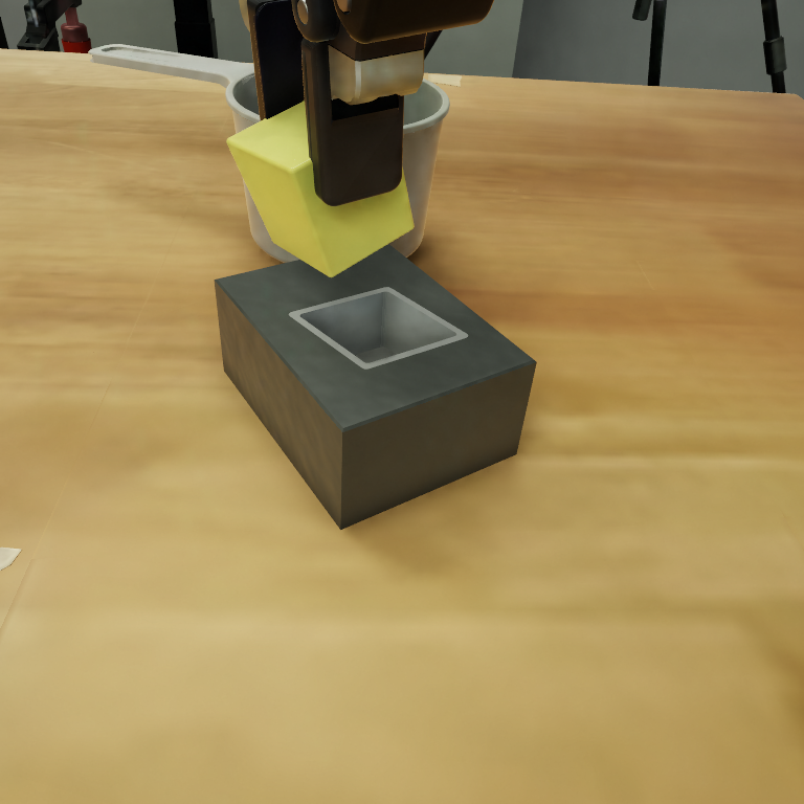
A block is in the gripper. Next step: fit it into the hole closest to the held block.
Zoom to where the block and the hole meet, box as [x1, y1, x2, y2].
[100, 60, 540, 500]
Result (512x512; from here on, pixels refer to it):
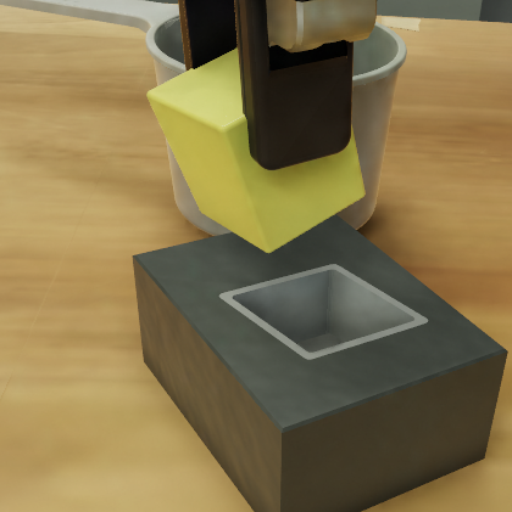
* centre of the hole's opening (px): (323, 308)
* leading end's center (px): (281, 204)
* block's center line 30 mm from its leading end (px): (243, 94)
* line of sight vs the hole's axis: 57 degrees
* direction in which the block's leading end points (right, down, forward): [0.21, 0.62, 0.76]
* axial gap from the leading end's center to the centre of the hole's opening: 20.0 mm
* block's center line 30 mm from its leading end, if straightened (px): (283, 79)
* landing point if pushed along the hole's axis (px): (280, 276)

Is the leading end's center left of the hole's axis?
yes

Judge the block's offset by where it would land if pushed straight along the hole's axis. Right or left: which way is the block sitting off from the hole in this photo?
left

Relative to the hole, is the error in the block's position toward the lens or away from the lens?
Away from the lens

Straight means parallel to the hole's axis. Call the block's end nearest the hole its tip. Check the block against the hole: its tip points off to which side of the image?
Right

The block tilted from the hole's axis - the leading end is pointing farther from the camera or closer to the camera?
farther

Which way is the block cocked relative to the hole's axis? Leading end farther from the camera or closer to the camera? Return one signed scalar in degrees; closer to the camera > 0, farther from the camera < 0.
-11
